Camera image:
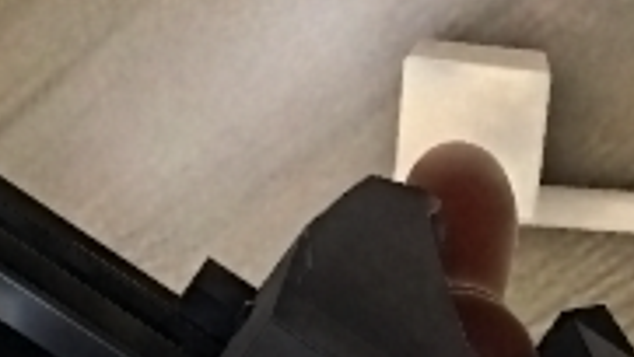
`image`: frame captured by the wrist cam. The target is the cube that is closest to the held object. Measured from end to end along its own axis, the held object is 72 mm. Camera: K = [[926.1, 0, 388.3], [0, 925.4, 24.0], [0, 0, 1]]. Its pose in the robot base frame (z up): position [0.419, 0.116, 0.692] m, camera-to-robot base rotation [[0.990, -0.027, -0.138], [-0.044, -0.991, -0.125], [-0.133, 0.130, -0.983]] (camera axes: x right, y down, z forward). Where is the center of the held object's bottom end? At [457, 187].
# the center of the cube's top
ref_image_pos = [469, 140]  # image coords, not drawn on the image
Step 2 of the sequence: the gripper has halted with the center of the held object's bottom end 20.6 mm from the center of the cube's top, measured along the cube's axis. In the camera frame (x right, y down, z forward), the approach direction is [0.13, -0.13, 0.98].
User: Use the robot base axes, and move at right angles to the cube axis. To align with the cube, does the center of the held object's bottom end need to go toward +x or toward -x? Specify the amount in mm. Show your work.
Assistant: Move to the right ≈ 0.5 mm, along [0.98, -0.22, 0.00]
Move further from the camera ≈ -3.2 mm, along [-0.22, -0.98, 0.00]
x: 0.5 × 0.98 + -3.2 × -0.22 = 1.2 mm
Answer: 1.2 mm +x
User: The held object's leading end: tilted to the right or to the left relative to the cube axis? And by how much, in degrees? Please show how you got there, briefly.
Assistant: Leading end at [457, 187]
30 mm back along its center line: [457, 254]
If it were straight, that would be at [445, 250]
The difference has a component of 12.9 px to the right
At about 7.02 px/mm, that's 12.9 / 7.02 = 1.8 mm
Its tail end leans asin(1.8 / 30) = 3° that way, so its leading end points to the left
Answer: 3° left
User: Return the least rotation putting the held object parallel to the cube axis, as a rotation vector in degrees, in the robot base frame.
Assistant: [-1, -3, 0]
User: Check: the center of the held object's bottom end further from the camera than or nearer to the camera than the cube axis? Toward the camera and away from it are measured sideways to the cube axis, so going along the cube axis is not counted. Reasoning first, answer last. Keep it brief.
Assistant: Leading end at [457, 187], cube at [469, 140]
Gap along the axis ≈ 20.6 mm
Pushed straight on, it lands at [463, 155]
Its miss has a component of 15.6 px further from the camera
Scale that way ≈ 4.93 px/mm
Offset = 15.6 / 4.93 = 3.2 mm
Answer: further
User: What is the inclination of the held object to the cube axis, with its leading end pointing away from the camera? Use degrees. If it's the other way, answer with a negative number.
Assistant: 0
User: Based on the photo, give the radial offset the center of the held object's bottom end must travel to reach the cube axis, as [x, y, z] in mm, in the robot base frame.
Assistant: [1.2, 3.0, 0.0]
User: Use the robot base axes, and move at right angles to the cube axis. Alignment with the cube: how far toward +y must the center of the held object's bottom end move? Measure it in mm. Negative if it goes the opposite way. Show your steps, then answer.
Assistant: Move to the right ≈ 0.5 mm, along [0.98, -0.22, 0.00]
Move further from the camera ≈ -3.2 mm, along [-0.22, -0.98, 0.00]
y: 0.5 × -0.22 + -3.2 × -0.98 = 3.0 mm
Answer: 3.0
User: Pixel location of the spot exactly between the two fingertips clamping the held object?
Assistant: [454, 320]
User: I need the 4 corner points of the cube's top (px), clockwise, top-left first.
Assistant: [403, 58], [551, 73], [535, 223], [390, 204]
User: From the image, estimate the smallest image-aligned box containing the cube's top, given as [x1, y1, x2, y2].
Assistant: [390, 58, 551, 223]
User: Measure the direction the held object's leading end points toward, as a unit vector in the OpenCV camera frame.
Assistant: [0.07, -0.15, 0.99]
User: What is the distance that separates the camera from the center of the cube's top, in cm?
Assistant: 18.4 cm
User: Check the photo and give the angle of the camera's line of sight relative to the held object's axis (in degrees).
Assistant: 19
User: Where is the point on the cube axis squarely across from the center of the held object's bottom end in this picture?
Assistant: [464, 170]
